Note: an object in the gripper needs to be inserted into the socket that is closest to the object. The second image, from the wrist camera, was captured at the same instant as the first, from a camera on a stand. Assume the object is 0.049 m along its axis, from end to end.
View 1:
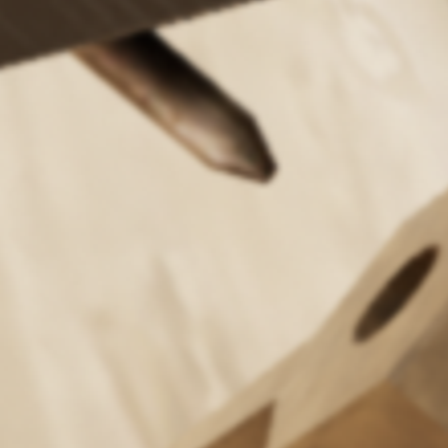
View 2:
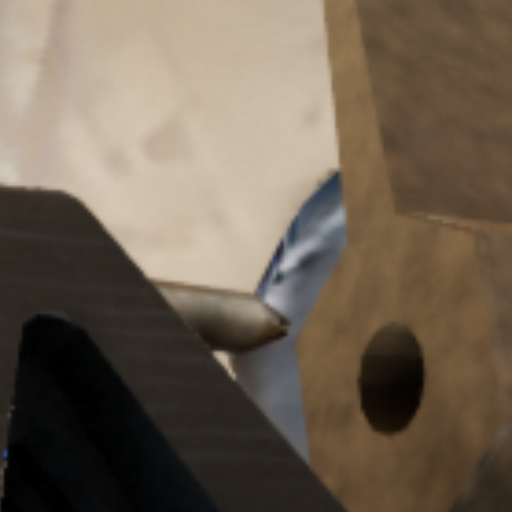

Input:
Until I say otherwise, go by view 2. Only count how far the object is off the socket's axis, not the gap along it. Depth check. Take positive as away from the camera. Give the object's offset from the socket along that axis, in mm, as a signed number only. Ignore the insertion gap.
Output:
-1.7
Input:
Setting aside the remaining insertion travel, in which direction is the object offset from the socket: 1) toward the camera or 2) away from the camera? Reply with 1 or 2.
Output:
1
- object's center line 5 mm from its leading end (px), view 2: (216, 319)
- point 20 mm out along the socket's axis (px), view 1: (127, 63)
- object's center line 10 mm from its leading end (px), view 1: (137, 63)
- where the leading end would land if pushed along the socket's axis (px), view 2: (409, 337)
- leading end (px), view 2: (285, 327)
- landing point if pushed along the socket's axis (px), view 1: (391, 279)
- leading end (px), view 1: (272, 176)
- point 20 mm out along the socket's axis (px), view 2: (116, 359)
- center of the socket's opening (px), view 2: (390, 379)
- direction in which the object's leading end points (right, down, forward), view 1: [0.75, 0.63, 0.22]
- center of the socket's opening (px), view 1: (395, 294)
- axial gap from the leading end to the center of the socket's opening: 9.2 mm
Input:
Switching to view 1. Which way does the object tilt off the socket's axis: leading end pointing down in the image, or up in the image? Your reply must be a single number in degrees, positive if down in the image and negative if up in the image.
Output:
-1
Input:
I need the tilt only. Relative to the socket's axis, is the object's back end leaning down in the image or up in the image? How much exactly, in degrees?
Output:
down, 1°
